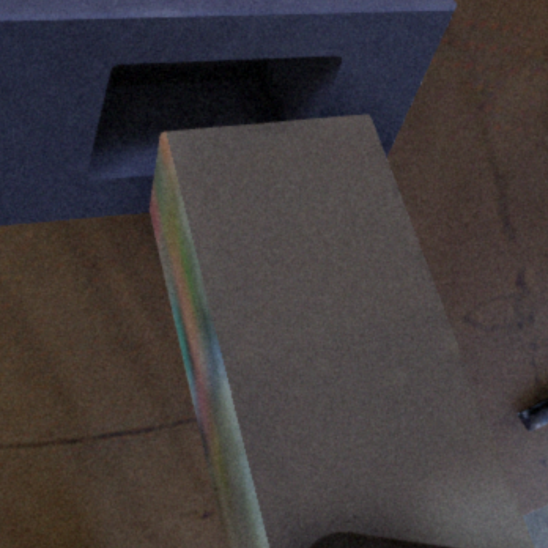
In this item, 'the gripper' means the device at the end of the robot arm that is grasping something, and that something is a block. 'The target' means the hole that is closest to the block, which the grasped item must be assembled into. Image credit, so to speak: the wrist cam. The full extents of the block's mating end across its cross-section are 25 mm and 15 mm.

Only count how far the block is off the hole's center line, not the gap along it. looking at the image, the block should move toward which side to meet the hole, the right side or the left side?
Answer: the left side

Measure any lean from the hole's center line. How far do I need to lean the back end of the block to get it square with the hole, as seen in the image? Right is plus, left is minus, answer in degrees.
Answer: 6°

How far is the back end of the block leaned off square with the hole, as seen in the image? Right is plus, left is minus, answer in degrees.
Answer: -6°

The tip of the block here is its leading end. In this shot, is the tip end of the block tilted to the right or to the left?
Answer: It's tilted to the right.

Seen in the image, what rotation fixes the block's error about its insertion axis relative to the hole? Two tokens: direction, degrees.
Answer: clockwise 7

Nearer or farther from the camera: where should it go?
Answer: nearer

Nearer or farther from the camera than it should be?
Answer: farther

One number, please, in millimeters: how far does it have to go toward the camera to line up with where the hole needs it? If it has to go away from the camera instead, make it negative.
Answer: +2.3 mm

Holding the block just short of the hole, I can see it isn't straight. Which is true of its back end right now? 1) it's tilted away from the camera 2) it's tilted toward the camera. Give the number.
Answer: 1

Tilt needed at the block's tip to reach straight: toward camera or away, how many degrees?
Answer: Away, 2°

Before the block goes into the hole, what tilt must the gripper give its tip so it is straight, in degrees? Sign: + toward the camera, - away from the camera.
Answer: -2°
